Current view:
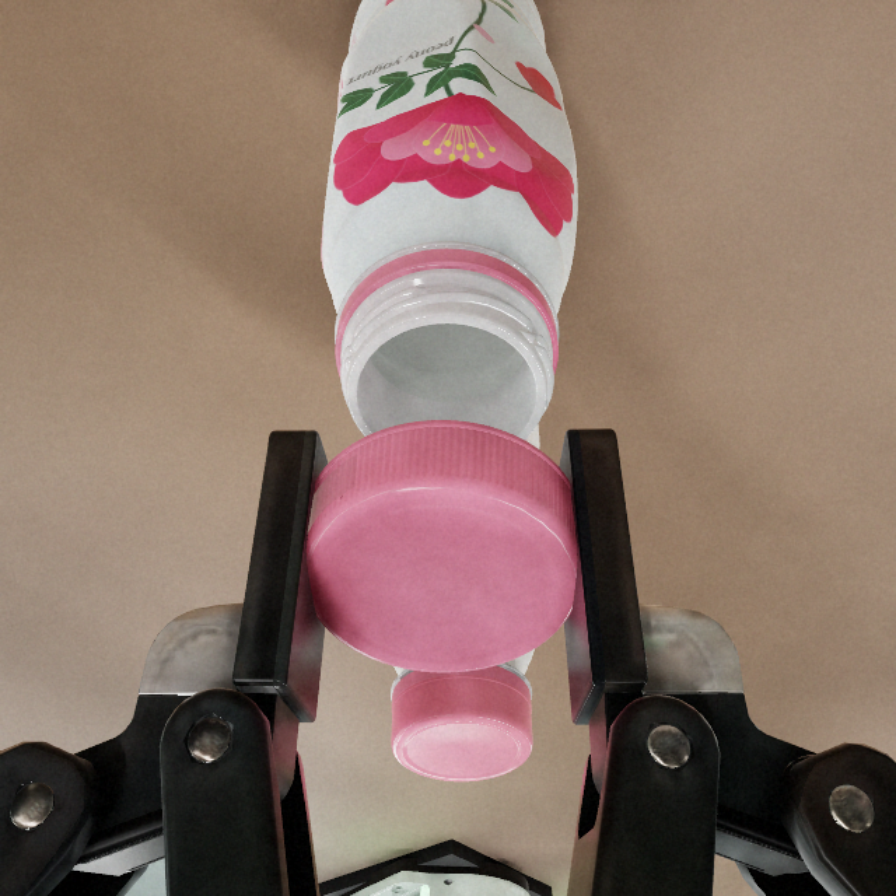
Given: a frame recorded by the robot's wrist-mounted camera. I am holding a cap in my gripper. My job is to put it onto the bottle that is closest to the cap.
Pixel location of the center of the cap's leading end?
(442, 530)
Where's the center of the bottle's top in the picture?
(446, 399)
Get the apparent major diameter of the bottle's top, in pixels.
203
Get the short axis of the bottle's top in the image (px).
158
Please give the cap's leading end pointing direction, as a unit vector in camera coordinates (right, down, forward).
[0.01, -0.61, 0.79]
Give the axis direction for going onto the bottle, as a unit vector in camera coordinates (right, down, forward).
[0.00, -0.68, 0.74]
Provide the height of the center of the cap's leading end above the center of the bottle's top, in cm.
2.67
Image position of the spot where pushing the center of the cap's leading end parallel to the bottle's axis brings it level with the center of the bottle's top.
(443, 415)
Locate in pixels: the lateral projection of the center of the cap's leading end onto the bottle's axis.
(446, 514)
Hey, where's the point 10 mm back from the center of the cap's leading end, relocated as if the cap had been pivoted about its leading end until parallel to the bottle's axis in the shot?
(442, 584)
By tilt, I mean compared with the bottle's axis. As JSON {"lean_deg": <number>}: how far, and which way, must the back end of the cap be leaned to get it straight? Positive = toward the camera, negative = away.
{"lean_deg": -5}
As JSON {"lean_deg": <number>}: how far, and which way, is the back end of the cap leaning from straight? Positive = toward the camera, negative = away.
{"lean_deg": 5}
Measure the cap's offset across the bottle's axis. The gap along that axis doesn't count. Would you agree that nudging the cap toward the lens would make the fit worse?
No
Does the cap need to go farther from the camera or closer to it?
Closer to the camera, by 3.5 mm.
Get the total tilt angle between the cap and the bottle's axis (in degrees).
5
